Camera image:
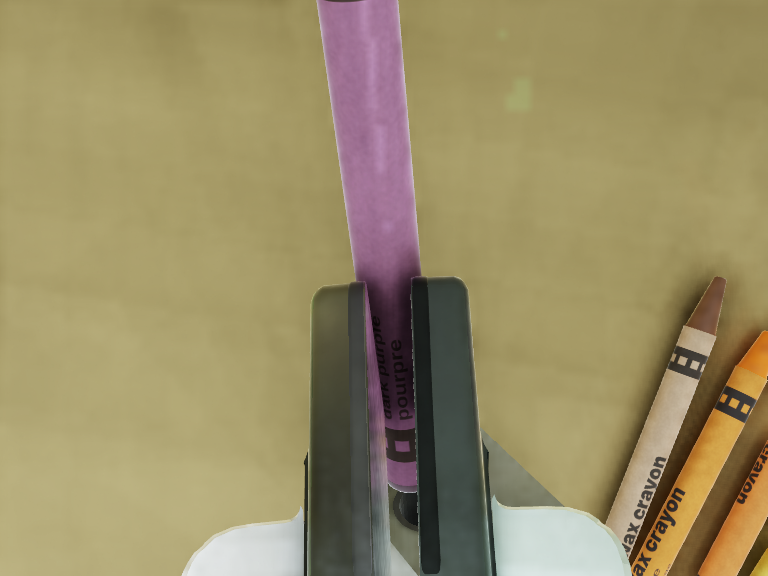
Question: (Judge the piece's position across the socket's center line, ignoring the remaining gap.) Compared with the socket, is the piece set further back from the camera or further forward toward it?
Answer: Further forward

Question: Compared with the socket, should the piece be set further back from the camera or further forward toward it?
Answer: Further back

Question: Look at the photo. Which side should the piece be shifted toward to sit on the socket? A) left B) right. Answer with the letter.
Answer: B

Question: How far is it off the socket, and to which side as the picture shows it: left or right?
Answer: 2.0 mm to the left
